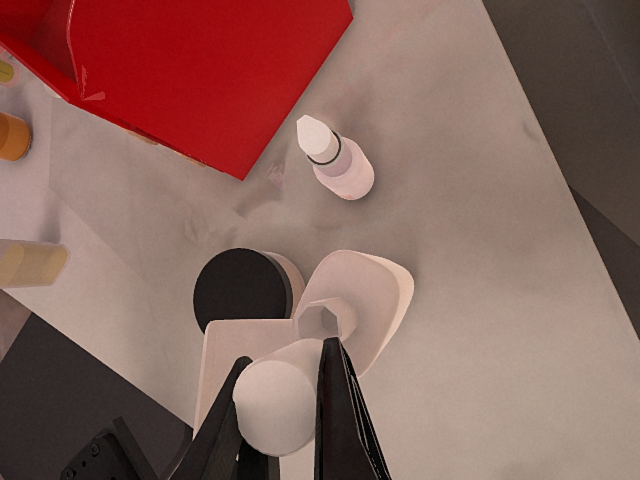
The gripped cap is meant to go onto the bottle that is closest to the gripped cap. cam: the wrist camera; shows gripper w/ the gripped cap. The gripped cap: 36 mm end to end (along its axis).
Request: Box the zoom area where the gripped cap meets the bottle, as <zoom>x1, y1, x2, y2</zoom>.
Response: <zoom>180, 250, 410, 480</zoom>
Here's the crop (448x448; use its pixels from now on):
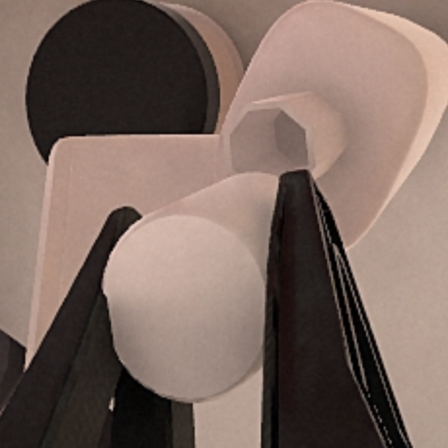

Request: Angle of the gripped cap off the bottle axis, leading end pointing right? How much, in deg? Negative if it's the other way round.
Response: -3

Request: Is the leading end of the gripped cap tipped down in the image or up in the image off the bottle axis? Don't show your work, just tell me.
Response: Down

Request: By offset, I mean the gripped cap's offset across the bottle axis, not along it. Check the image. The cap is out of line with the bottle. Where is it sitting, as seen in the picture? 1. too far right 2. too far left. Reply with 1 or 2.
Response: 1

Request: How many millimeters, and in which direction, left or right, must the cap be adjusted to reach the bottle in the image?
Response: 4.1 mm, left

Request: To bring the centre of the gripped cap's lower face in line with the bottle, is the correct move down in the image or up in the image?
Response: Up

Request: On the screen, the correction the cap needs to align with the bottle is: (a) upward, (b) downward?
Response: (a) upward

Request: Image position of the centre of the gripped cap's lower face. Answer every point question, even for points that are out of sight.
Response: (255, 247)

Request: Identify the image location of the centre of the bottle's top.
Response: (268, 149)

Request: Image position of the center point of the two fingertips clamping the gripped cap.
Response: (213, 218)

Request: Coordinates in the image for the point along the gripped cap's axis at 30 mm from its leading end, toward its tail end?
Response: (199, 292)

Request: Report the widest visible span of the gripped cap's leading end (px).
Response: 153 px

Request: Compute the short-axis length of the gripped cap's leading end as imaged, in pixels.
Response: 139 px

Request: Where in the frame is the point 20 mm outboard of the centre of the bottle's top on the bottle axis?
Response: (235, 165)

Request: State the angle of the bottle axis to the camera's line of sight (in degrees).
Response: 19°

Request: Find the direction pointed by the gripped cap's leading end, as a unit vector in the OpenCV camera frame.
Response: [0.24, 0.13, 0.96]

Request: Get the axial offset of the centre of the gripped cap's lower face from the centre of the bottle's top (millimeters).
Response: 20.3 mm

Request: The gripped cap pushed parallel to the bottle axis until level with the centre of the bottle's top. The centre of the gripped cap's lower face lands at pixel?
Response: (287, 221)

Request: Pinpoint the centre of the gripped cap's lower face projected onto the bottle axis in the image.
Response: (234, 165)

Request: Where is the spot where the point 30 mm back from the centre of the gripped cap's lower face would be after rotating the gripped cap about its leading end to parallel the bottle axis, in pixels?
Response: (188, 303)
